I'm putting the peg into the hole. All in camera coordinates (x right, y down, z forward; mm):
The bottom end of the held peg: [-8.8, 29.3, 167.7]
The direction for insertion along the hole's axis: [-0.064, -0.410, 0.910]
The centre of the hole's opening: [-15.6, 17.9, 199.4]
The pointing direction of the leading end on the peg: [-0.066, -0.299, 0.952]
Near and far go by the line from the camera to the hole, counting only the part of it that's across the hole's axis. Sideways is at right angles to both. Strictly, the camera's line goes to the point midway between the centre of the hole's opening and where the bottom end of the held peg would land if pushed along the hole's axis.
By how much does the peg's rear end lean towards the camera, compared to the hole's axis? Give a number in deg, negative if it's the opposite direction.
7
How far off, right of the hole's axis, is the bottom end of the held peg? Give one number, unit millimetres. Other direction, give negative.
4.6
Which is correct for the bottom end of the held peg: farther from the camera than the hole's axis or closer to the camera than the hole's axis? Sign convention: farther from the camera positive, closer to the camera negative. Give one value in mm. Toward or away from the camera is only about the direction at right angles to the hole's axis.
-2.7
